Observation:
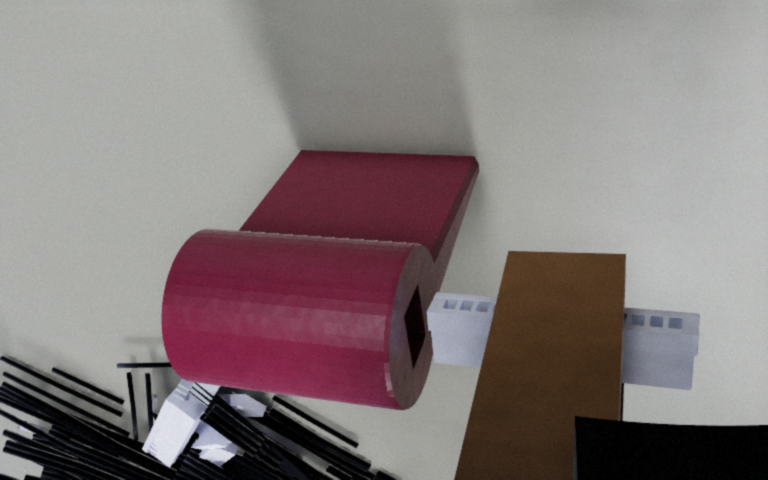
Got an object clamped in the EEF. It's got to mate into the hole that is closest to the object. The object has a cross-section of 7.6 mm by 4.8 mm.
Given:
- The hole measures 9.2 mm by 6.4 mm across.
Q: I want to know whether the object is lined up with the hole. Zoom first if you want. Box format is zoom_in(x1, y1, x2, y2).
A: zoom_in(290, 70, 700, 480)
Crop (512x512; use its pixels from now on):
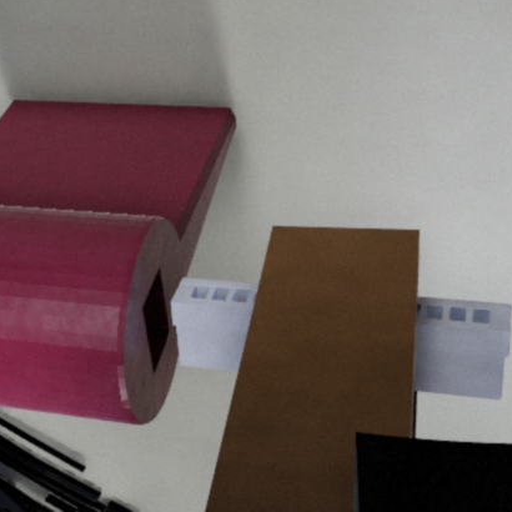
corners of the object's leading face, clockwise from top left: (182, 276), (187, 339), (175, 366), (168, 301)
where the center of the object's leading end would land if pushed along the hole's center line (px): (151, 318)
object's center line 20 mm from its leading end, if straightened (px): (382, 341)
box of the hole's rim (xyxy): [142, 266, 170, 374]
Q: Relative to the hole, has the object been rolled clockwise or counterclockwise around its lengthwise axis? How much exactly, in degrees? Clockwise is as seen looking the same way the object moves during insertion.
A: 9.5 deg clockwise
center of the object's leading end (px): (178, 321)
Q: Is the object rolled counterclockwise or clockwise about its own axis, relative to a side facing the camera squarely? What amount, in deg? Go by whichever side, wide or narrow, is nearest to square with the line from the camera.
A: 34.3 deg counterclockwise
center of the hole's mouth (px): (156, 320)
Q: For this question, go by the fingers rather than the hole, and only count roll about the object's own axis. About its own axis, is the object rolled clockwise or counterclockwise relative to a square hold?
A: clockwise
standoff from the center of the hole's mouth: 3 mm
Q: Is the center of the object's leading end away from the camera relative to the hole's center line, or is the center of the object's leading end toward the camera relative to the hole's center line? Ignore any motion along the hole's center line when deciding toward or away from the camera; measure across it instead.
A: toward
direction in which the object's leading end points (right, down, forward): [-0.94, -0.06, 0.33]
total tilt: 0.5 deg
